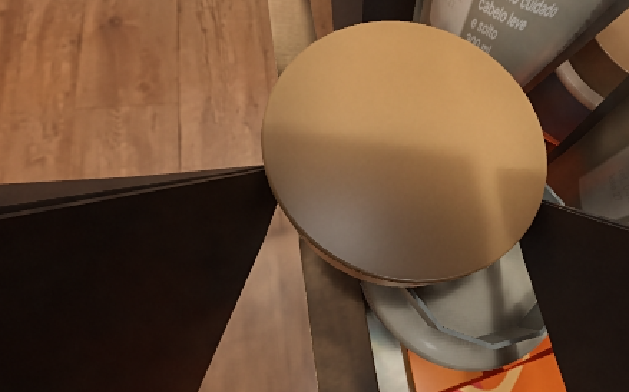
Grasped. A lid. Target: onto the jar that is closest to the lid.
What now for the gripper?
Move the lid 33 mm right and 22 mm down in the image. Then push it straight on.

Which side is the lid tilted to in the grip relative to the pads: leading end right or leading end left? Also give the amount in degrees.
1 degree left

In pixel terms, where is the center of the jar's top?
(491, 238)

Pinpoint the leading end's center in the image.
(406, 161)

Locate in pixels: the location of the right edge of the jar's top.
(577, 242)

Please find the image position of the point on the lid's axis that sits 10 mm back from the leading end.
(412, 148)

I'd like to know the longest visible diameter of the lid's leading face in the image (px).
242

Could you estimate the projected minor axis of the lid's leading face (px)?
219

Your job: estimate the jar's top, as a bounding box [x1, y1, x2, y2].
[394, 150, 578, 348]

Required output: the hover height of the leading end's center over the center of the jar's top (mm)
11

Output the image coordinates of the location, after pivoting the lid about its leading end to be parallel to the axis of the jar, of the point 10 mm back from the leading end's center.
(412, 148)

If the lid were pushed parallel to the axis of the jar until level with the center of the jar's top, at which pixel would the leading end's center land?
(401, 173)

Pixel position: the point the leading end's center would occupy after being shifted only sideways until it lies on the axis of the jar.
(505, 233)
